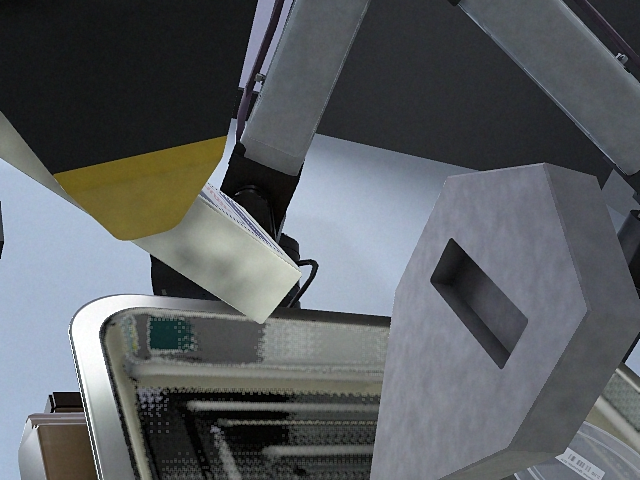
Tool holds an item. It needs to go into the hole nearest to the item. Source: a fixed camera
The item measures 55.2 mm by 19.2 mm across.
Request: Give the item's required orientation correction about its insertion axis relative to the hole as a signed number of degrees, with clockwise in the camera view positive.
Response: 9°
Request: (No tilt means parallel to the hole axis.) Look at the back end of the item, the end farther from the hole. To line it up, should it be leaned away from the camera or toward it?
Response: Away
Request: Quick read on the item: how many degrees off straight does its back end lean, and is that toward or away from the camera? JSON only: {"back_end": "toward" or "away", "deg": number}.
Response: {"back_end": "toward", "deg": 11}
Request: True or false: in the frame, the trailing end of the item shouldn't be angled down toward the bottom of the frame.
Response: False
